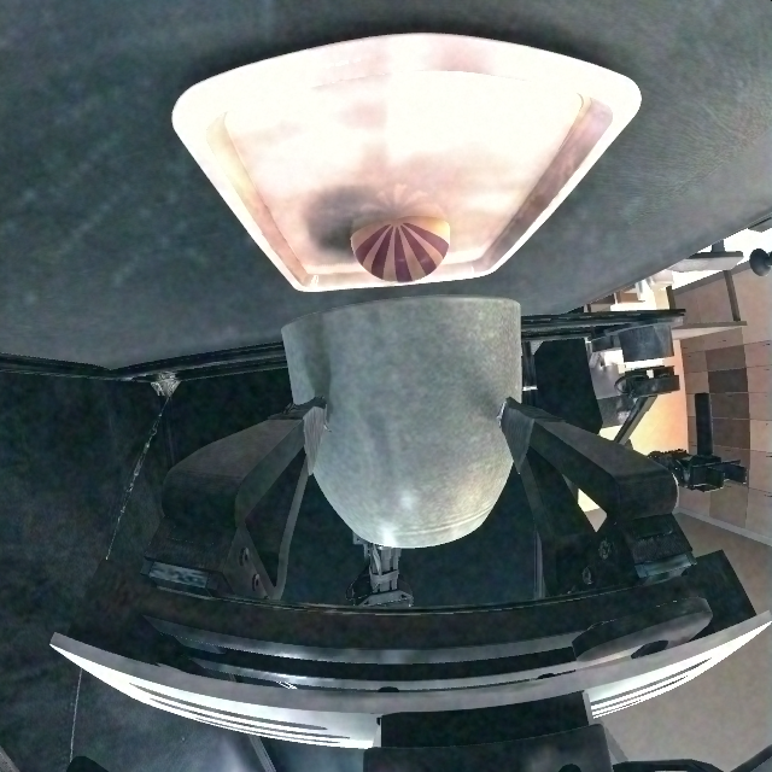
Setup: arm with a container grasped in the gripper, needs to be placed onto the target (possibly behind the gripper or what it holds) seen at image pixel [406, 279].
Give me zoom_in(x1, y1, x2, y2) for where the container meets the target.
zoom_in(260, 170, 630, 540)
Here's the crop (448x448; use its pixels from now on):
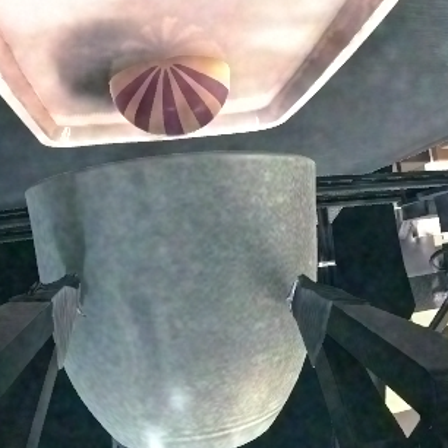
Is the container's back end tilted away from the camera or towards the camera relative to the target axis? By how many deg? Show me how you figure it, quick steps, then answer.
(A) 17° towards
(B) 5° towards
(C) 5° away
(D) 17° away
If it were straight, the container would be seen about 78° from end-on
It's seen about 83° from end-on
Its back end leans 83 - 78 = 5° away from the camera, so its leading end points towards the camera
Final answer: C
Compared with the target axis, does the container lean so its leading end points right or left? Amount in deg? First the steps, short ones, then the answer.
Leading end at (171, 175)
50 mm back along its center line: (182, 290)
If it were straight, that would be at (184, 290)
The difference has a component of 2.6 px left
At about 2.32 px/mm, that's 2.6 / 2.32 = 1.1 mm
Its back end leans asin(1.1 / 50) = 1° that way, so its leading end points right
Final answer: Right, 1°
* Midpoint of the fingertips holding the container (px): (187, 286)
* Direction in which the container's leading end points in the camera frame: [-0.09, -0.99, -0.06]
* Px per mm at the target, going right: 2.2
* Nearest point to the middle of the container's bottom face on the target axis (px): (182, 178)
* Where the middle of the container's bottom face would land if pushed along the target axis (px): (165, 128)
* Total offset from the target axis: 9.4 mm
